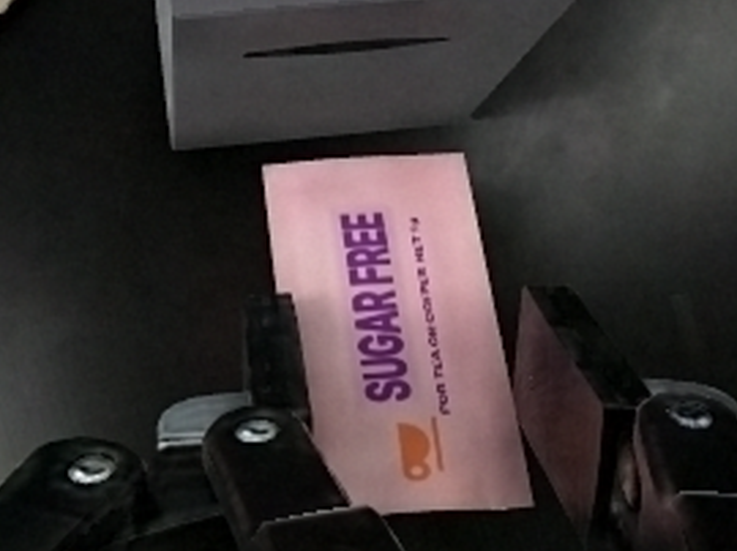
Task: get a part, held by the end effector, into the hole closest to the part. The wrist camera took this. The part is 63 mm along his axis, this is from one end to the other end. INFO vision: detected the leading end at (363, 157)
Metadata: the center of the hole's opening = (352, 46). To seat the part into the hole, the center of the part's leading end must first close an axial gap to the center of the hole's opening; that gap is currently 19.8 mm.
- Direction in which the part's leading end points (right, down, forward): [-0.08, -0.89, 0.44]
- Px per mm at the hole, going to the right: 5.8
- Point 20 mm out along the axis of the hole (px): (367, 158)
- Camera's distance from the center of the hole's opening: 20.1 cm
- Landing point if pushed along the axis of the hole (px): (348, 47)
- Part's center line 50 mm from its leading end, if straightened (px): (402, 450)
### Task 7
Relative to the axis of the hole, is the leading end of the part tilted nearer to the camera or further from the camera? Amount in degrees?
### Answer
Further, 18°
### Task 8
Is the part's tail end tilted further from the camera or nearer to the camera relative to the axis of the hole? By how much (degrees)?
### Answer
Nearer, 18°
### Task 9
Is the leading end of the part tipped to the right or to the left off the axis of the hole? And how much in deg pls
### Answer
Left, 1°
